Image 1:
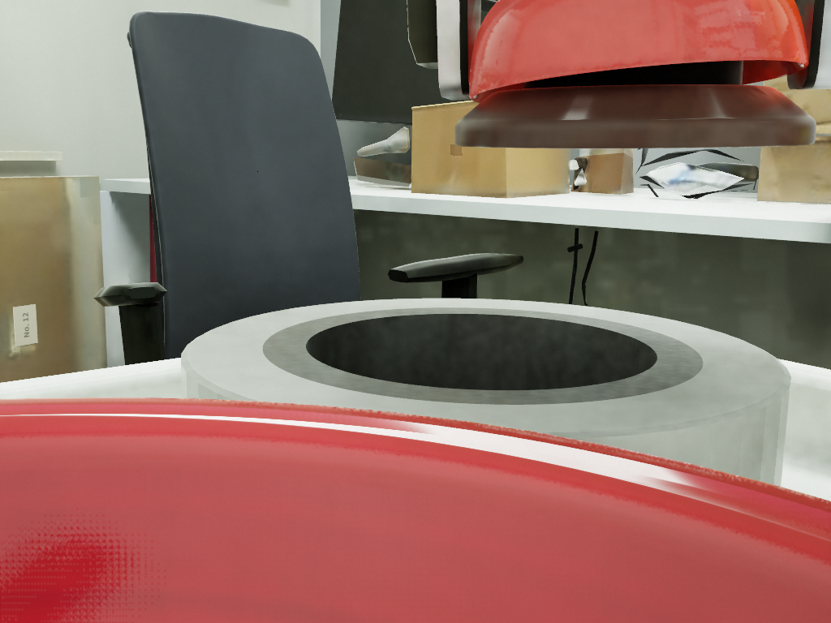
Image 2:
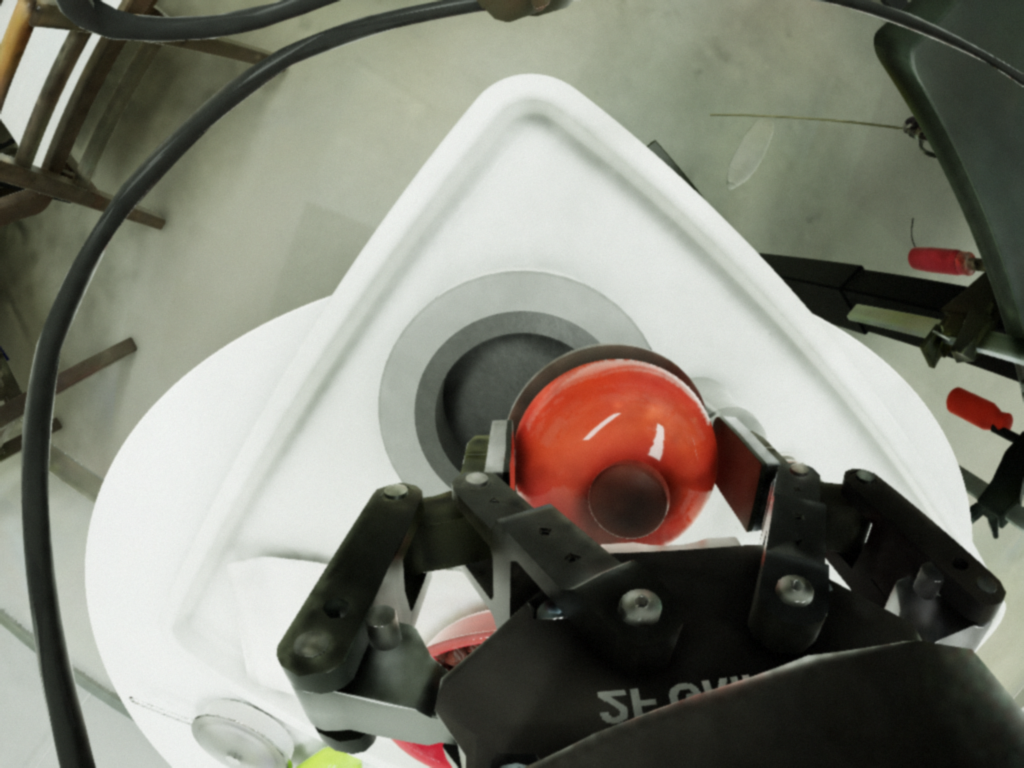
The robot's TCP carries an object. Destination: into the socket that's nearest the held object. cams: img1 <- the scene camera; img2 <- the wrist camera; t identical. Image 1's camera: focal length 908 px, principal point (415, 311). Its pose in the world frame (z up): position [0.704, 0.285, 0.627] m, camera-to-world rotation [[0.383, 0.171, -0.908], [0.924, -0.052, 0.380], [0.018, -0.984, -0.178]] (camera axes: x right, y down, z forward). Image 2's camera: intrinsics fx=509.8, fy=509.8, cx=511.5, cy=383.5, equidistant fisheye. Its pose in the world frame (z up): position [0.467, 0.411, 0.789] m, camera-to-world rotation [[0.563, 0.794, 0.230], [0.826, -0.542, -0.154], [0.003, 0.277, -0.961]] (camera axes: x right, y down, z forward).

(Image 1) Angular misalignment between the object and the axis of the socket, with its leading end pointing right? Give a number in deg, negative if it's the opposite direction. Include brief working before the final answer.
Leading end at (627, 144)
20 mm back along its center line: (630, 45)
If it were straight, that would be at (632, 45)
The difference has a component of 2.3 px left
At about 4.99 px/mm, that's 2.3 / 4.99 = 0.5 mm
Its back end leans asin(0.5 / 20) = 1° that way, so its leading end points right
Final answer: 1

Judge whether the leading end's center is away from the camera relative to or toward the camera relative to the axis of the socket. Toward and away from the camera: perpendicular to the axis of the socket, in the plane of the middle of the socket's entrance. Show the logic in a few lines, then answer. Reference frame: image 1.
Image 1: leading end at (627, 144), socket at (479, 344)
Image 2: leading end at (608, 443), socket at (522, 419)
Let g be the gap along the axis, d the offset away from image 1's camera, and s the offset to the right in image 1
s ≈ 29.2 mm
In image 1 it looks 43.0 mm out along the axis: 0.98 g + 0.21 d - 0.02 s = 43.0
In image 2 it looks 10.5 mm out along the axis: 0.34 g - 0.94 d + 0.01 s = 10.5
Solving: g = 43.4 mm, d = 4.9 mm
Final answer: Away

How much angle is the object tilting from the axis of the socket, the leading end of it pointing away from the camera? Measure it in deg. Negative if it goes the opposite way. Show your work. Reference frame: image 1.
If it were straight, the object would be seen about 90° from end-on
It's seen about 89° from end-on
Its back end leans 90 - 89 = 1° toward the camera, so its leading end points away from the camera
Final answer: 1

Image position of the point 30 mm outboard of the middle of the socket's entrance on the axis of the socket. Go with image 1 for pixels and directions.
(483, 206)

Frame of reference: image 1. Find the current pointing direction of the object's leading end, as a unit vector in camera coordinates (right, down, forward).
[0.01, 0.98, 0.20]

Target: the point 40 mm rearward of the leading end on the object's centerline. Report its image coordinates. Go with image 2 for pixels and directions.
(629, 502)

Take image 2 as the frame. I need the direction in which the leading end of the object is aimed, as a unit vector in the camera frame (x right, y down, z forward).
[0.02, -0.30, 0.95]

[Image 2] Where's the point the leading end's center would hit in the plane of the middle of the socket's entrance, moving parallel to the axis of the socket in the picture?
(589, 404)

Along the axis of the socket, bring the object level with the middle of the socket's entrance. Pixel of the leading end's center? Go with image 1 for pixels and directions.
(615, 346)
